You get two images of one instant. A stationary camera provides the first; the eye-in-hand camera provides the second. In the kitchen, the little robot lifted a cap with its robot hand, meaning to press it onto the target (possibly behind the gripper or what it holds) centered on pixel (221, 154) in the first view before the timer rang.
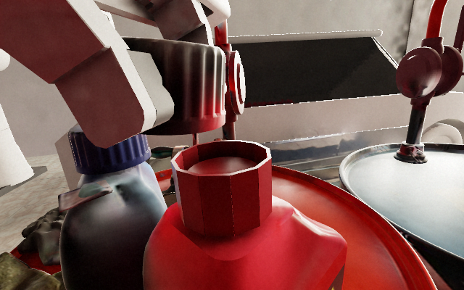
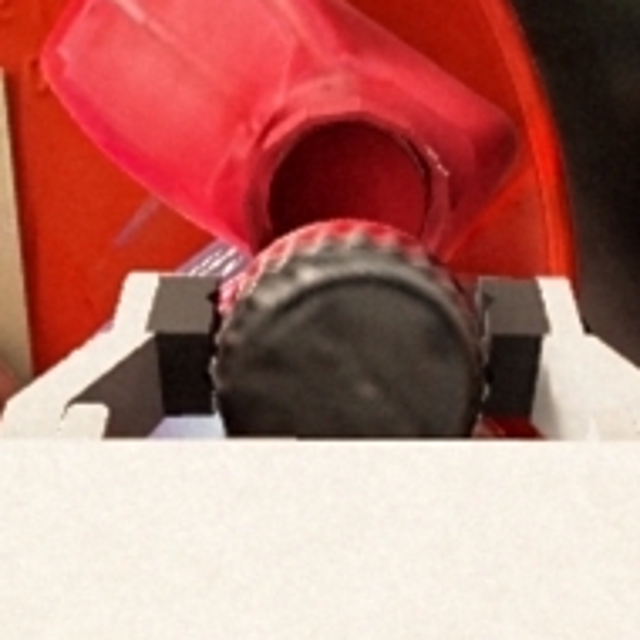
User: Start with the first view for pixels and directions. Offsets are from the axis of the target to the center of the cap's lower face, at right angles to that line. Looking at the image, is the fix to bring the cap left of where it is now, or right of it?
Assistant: The fix is to bring it right.
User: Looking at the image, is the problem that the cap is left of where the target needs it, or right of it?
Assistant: It's left of it.
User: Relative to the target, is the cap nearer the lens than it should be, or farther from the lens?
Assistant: Farther
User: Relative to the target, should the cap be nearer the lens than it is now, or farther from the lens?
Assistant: Nearer
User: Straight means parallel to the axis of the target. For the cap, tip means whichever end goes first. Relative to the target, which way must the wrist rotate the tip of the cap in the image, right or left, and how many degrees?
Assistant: Right, 7.3 degrees
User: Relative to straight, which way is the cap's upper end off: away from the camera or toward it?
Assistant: Its upper end is off toward the camera.
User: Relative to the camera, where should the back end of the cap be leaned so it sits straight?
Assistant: Away from the camera
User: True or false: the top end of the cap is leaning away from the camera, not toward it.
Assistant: False
